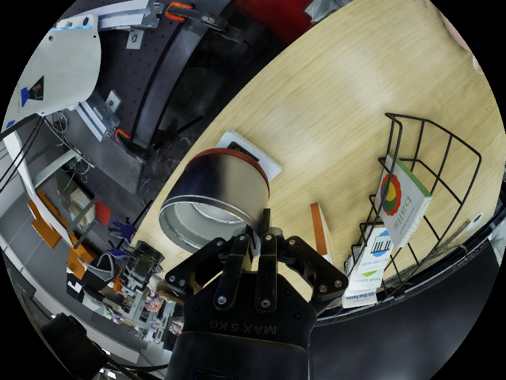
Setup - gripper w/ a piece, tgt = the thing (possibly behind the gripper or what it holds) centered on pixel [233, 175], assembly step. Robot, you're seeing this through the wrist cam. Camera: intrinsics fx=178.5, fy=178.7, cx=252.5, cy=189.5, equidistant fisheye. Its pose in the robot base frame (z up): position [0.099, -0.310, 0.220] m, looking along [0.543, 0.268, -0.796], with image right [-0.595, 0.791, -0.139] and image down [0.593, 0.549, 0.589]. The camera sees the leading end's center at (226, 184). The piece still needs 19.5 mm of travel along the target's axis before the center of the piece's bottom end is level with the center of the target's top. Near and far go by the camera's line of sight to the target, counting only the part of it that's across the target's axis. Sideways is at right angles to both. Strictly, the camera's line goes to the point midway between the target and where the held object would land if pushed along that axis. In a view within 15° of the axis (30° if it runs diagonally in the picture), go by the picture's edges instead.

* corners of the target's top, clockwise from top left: (226, 129), (282, 170), (240, 210), (193, 180)
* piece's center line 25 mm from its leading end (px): (221, 197)
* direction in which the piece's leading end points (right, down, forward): [0.13, -0.68, 0.72]
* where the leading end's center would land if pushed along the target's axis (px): (230, 176)
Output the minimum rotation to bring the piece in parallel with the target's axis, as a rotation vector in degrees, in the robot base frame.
[4, -5, 0]
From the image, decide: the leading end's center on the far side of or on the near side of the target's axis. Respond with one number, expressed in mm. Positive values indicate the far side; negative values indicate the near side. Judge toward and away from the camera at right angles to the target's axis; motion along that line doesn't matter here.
+4.4
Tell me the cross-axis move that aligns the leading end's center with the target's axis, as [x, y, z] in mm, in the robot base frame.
[-5.3, 3.2, 0.0]
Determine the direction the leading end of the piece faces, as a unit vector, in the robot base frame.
[-0.09, -0.08, -0.99]
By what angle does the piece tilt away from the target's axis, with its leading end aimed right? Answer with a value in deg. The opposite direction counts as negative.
-3
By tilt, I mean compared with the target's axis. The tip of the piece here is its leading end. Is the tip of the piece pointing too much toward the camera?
Yes
